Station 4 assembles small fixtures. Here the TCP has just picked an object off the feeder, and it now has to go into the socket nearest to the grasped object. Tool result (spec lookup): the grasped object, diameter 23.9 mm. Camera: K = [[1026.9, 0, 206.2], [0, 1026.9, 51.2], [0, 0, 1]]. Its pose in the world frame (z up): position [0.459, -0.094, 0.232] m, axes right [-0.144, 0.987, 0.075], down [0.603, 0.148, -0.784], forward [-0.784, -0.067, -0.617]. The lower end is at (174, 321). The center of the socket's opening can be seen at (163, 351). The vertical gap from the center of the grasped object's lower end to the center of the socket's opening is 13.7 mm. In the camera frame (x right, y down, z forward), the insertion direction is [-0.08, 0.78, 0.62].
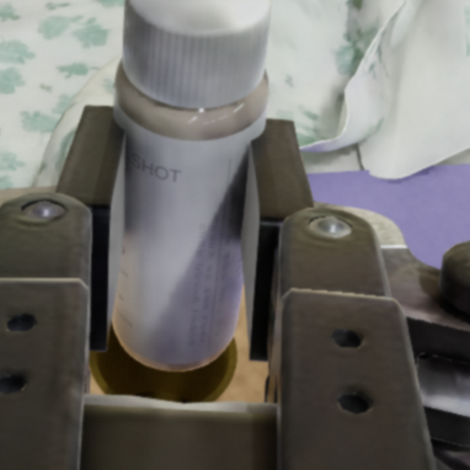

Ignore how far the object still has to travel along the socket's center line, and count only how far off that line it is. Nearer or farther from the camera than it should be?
nearer

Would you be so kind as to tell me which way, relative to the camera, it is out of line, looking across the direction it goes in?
Toward the camera

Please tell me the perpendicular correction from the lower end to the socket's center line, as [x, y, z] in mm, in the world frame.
[-2.8, -2.0, 0.0]

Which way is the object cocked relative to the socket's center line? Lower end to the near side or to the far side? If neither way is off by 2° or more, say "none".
none

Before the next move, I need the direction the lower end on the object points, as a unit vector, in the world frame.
[-0.02, 0.01, -1.00]

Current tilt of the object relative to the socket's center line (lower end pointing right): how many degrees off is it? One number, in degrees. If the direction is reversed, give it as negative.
1

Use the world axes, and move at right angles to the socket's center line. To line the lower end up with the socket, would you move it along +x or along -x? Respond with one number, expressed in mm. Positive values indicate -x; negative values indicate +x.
3

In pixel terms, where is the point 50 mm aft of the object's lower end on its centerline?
(188, 129)

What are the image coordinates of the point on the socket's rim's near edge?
(157, 410)

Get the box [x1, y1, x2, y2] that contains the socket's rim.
[95, 297, 229, 410]

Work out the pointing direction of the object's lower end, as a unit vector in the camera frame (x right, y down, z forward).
[-0.07, 0.78, 0.63]

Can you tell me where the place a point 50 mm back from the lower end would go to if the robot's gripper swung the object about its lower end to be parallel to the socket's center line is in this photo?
(191, 126)

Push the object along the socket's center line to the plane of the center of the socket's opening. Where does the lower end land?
(170, 364)

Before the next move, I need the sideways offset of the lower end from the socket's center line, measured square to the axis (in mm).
3 mm
